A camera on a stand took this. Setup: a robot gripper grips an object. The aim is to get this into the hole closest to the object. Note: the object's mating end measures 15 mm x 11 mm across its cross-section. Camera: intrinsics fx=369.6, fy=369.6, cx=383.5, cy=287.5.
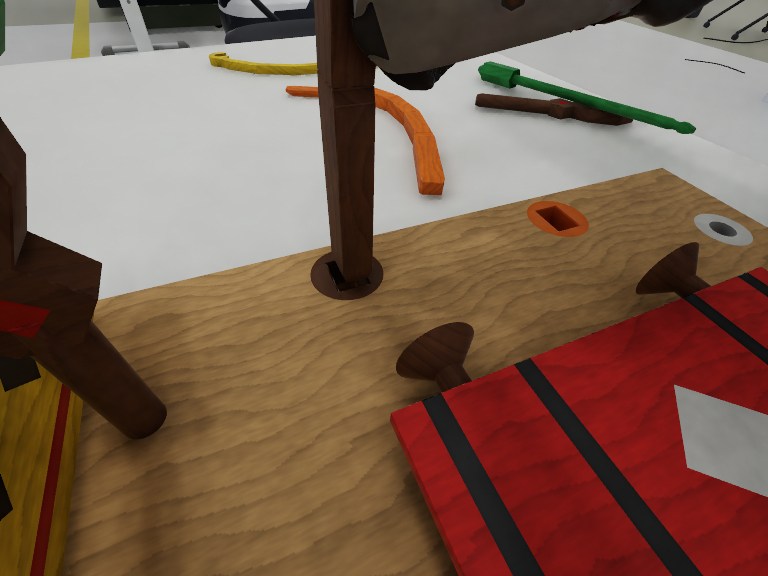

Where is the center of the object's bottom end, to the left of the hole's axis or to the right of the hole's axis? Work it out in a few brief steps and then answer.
Leading end at x=351, y=269, hole at x=347, y=272
Gap along the axis ≈ 2.3 mm
Pushed straight in, it lands at x=351, y=274
Its miss has a component of 4.8 px to the right
Scale that way ≈ 2.61 px/mm
Offset = 4.8 / 2.61 = 1.8 mm
Final answer: Right
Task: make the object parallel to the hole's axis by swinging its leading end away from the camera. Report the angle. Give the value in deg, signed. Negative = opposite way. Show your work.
Leading end at x=351, y=269
50 mm back along its center line: x=347, y=139
If it were straight, that would be at x=348, y=142
The difference has a component of 2.5 px further from the camera
At about 1.64 px/mm, that's 2.5 / 1.64 = 1.5 mm
Its back end leans asin(1.5 / 50) = 2° that way, so its leading end points nearer to the camera
Final answer: 2
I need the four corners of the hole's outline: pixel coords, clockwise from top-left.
x=326, y=263, x=354, y=256, x=369, y=283, x=338, y=291
